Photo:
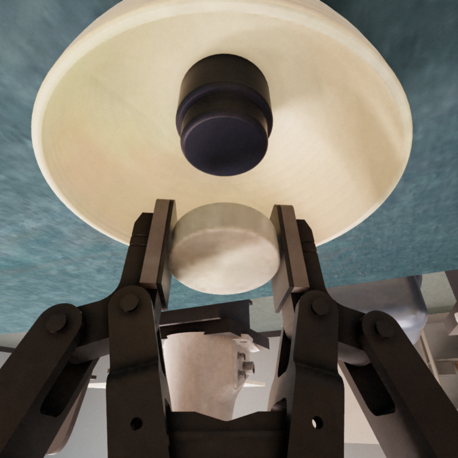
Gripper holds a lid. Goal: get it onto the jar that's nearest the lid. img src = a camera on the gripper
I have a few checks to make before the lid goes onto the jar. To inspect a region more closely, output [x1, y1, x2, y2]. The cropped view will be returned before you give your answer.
[110, 60, 350, 300]
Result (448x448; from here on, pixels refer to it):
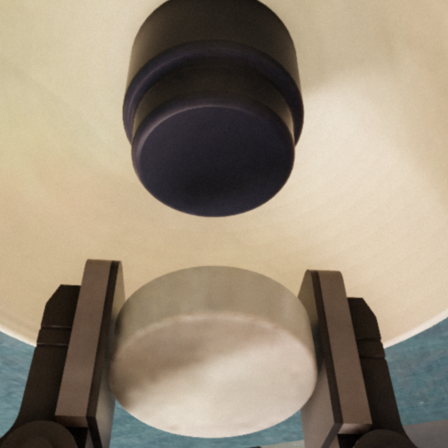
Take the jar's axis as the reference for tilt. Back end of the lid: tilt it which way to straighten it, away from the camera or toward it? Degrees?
Away from the camera, 12°
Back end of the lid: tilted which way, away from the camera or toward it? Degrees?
Toward the camera, 12°
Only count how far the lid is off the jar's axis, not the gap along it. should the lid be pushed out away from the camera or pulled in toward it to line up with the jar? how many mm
pulled in toward the camera, 16.6 mm
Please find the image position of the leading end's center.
(212, 336)
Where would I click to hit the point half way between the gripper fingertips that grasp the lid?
(212, 310)
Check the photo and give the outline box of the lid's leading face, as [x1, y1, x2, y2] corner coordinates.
[115, 263, 310, 392]
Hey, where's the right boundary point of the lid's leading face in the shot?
(309, 335)
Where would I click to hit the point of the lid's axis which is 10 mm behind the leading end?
(213, 375)
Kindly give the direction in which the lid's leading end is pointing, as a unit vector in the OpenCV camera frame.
[-0.02, -0.73, 0.68]
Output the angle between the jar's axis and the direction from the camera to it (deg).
44°
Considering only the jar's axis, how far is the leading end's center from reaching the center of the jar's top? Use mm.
31.3 mm
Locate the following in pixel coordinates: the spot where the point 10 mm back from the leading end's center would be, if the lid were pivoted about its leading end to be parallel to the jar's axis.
(212, 380)
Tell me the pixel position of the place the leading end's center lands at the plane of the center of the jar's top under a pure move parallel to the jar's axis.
(213, 219)
